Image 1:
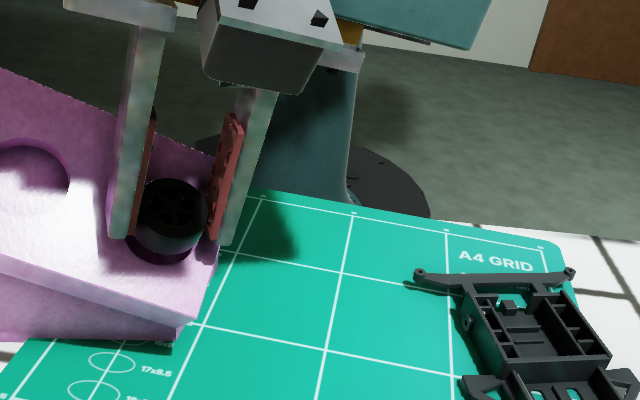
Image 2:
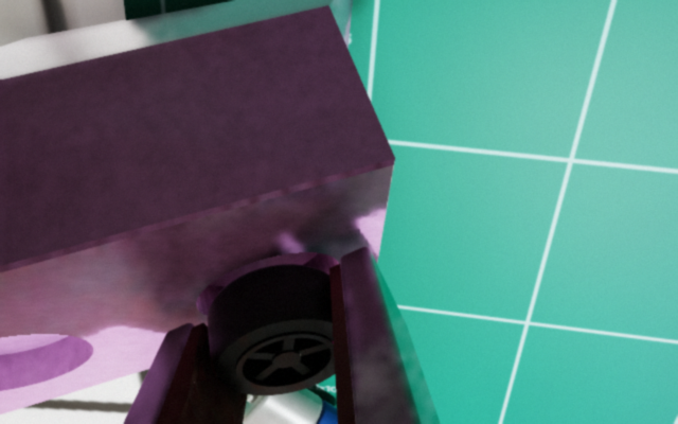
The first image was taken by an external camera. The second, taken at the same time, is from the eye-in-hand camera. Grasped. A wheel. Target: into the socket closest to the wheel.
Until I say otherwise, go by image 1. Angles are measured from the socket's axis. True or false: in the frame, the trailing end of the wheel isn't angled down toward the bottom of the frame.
True
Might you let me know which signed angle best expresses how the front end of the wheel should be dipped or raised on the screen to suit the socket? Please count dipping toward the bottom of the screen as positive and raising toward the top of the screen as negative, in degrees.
-16°
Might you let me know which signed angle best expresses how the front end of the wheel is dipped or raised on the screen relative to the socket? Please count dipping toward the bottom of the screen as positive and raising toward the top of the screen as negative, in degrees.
+16°
